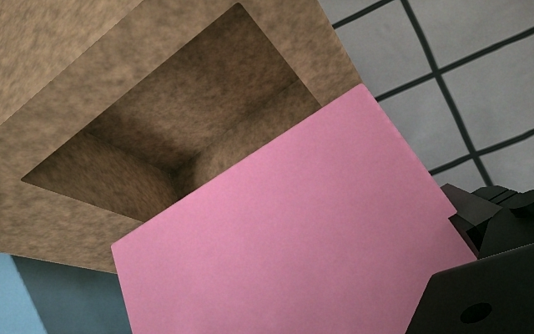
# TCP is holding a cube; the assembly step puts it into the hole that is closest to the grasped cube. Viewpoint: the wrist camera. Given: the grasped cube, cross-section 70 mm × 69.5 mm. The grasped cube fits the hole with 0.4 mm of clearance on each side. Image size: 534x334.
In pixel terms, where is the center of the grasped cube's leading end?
(282, 206)
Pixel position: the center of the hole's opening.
(207, 153)
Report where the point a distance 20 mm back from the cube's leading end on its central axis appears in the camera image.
(312, 266)
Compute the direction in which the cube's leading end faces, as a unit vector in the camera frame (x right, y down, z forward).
[-0.40, -0.78, 0.48]
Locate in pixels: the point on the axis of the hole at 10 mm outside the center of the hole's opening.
(217, 179)
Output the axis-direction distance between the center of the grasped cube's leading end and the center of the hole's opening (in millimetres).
21.7
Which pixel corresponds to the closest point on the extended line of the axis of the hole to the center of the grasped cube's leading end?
(230, 211)
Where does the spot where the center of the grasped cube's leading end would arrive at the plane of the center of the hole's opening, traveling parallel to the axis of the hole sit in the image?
(256, 152)
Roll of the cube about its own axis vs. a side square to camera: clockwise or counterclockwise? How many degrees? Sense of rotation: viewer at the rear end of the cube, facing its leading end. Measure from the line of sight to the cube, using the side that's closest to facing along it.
12° counterclockwise
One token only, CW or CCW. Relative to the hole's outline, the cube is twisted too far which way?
CW
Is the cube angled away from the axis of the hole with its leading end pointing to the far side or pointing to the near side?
near side
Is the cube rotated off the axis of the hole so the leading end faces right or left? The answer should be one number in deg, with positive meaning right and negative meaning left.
-1
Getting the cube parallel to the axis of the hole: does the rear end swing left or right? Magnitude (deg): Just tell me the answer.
1° left
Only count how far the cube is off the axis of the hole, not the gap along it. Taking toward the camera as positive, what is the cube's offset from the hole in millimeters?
-9.8 mm
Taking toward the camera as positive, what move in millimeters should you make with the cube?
9.8 mm
